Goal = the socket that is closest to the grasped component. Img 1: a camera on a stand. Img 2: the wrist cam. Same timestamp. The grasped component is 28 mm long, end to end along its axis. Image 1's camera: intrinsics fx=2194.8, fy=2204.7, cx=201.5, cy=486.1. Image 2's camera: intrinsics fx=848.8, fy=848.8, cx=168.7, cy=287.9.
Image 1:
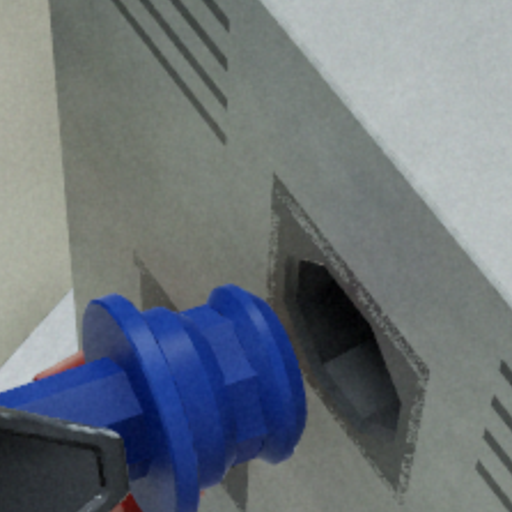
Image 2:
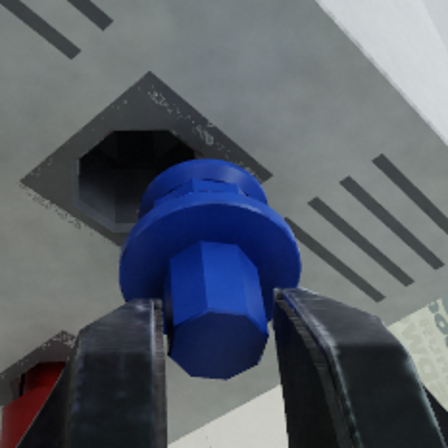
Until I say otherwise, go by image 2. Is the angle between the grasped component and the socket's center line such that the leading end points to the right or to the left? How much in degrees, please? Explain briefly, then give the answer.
Leading end at (202,206)
20 mm back along its center line: (212,301)
If it were straight, that would be at (217,318)
The difference has a component of 3.4 px to the left
At about 8.14 px/mm, that's 3.4 / 8.14 = 0.4 mm
Its back end leans asin(0.4 / 20) = 1° that way, so its leading end points to the right
Answer: Right, 1°
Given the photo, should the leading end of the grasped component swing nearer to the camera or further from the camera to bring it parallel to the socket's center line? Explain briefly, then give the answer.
Leading end at (202,206)
20 mm back along its center line: (212,301)
If it were straight, that would be at (217,318)
The difference has a component of 16.4 px nearer to the camera
At about 5.08 px/mm, that's 16.4 / 5.08 = 3.2 mm
Its back end leans asin(3.2 / 20) = 9° that way, so its leading end points further from the camera
Answer: Nearer
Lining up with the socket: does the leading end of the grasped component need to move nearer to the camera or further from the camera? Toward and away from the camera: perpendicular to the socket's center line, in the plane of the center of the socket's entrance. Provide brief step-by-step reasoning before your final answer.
Image 2: leading end at (202,206), socket at (140,181)
Image 1: leading end at (273,366), socket at (342,347)
Let g be the gap along the axis, d the offset away from image 2's camera, and s the offset to the right in image 2
s ≈ 8.6 mm
In image 2 it looks 4.0 mm out along the axis: 0.67 g + 0.74 d - 0.04 s = 4.0
In image 1 it looks -1.6 mm across the axis (down is positive): 0.97 d + 0.23 s = -1.6
Solving: g = 10.6 mm, d = -3.7 mm
Answer: Further
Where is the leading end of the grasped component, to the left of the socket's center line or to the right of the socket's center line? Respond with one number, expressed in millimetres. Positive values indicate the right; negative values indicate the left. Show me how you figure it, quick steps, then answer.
Leading end at (202,206), socket at (140,181)
Gap along the axis ≈ 10.4 mm
Pushed straight in, it lands at (195,157)
Its miss has a component of 57.4 px to the right
Scale that way ≈ 6.71 px/mm
Offset = 57.4 / 6.71 = 8.6 mm
Answer: 8.6
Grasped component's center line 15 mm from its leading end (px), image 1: (132,414)
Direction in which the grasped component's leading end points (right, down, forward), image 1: [0.91, -0.32, 0.27]
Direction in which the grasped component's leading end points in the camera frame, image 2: [-0.04, -0.65, 0.76]
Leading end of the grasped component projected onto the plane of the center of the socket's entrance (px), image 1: (361,318)
